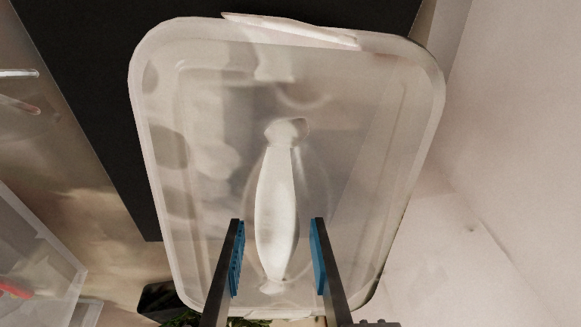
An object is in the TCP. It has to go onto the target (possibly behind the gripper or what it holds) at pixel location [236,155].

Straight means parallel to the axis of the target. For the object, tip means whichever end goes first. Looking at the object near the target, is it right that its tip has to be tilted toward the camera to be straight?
Yes
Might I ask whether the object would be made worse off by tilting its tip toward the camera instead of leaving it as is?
No
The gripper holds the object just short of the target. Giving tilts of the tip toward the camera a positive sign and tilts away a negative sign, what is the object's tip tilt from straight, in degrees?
-14.5°
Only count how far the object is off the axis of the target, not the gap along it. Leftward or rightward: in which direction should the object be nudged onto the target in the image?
Leftward
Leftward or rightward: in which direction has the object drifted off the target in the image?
Rightward
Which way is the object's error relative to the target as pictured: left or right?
Right
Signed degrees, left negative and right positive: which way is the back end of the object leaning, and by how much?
-4.0°
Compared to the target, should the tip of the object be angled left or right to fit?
Left.
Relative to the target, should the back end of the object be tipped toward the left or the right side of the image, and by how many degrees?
Toward the right side, 4.0 degrees
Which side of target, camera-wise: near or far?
Far.
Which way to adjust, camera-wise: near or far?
Near.
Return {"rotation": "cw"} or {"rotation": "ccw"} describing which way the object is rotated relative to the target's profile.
{"rotation": "ccw"}
